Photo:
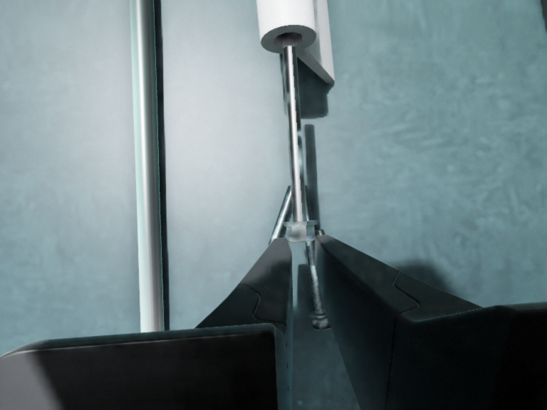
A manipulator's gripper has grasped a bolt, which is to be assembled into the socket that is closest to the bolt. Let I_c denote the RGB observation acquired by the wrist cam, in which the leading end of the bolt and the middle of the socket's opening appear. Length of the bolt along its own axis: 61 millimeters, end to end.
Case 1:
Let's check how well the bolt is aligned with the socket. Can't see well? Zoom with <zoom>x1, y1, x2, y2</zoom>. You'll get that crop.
<zoom>180, 0, 360, 180</zoom>
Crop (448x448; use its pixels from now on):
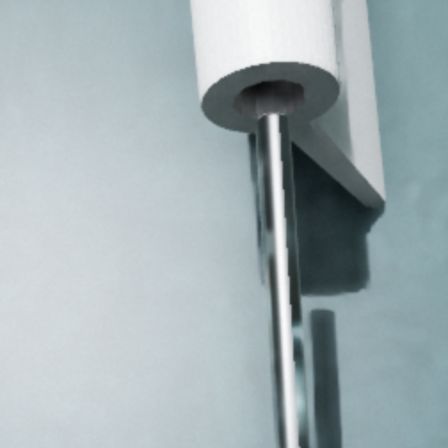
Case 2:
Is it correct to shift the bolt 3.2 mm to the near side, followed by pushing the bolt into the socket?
No. That move goes the wrong way. Move the bolt 3.2 mm to the far side. Then push it straight in.
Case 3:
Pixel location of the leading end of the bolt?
[272, 118]
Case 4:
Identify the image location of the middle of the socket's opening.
[270, 100]
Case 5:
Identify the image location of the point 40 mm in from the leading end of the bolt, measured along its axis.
[291, 435]
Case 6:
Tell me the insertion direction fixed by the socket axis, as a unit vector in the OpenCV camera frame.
[-0.09, -1.00, 0.03]
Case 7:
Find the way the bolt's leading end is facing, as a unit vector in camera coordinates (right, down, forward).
[-0.06, -1.00, 0.03]
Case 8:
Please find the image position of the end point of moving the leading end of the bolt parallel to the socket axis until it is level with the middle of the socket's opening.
[269, 87]
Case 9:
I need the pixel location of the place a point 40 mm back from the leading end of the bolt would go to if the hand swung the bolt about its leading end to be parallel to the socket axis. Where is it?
[301, 434]
